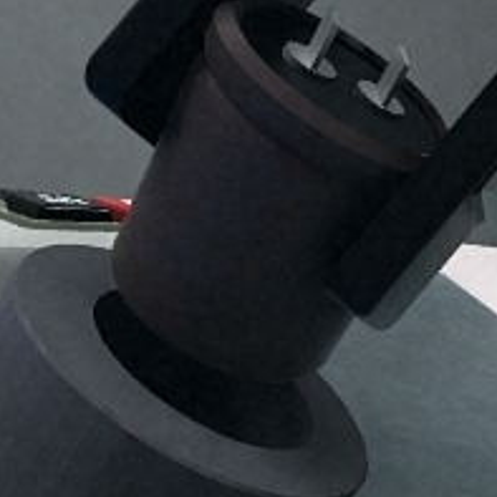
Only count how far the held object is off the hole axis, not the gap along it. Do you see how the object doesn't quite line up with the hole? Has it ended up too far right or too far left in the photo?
It's ended up too far left.
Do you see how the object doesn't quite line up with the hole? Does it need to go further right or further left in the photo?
It needs to go further right.
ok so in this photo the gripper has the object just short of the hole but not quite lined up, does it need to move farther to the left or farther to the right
farther to the right
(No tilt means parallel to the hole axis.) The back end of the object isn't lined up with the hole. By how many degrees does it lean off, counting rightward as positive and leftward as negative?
-5.0°
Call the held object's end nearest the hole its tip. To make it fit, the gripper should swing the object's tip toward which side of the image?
Left
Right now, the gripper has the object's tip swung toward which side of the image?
Right
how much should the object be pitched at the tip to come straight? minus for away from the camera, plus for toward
+11.9°
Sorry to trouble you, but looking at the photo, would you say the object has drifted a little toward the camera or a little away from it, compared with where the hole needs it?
away
